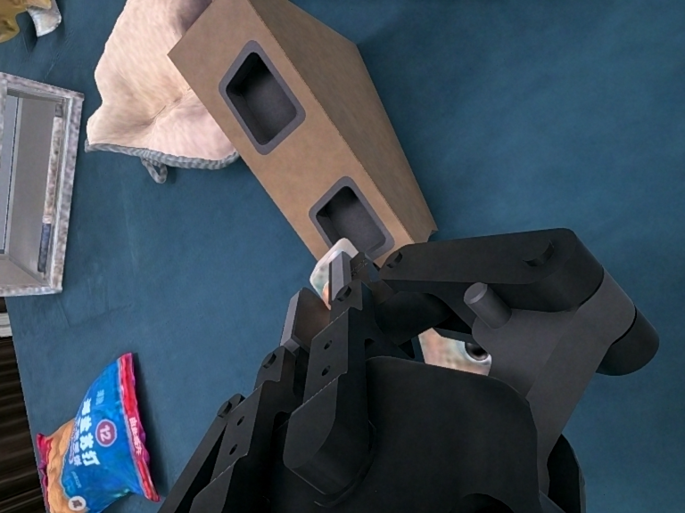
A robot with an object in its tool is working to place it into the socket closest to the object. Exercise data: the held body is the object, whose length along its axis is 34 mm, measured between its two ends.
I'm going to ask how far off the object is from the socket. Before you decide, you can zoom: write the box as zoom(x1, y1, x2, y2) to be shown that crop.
zoom(190, 140, 470, 420)
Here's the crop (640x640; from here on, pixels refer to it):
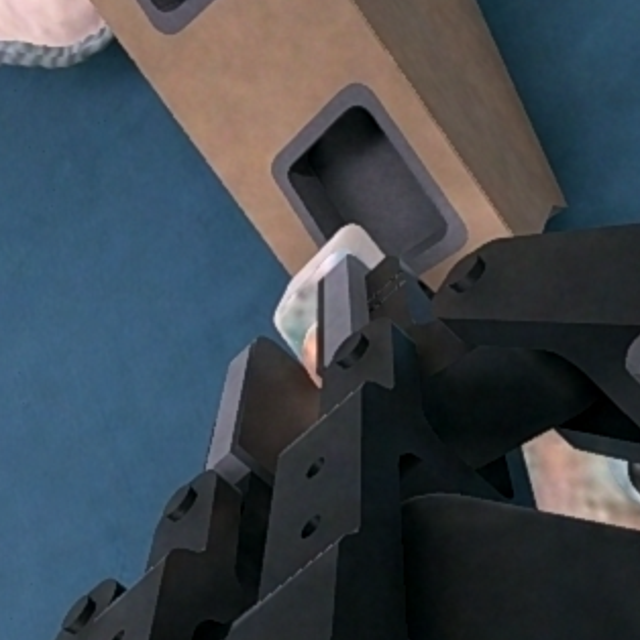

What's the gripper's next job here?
Tilt the object's tail end 13 degrees to the left and 8 degrees toward the bottom of the picture, pivoting on its leading end. Move the object 2 mm to the left and 18 mm toward the top of the picture. Then slide it straight in.
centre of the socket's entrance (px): (360, 199)
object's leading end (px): (358, 305)
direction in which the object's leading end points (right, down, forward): [0.09, -0.28, 0.95]
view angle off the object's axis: 19 degrees
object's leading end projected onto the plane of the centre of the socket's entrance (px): (372, 286)
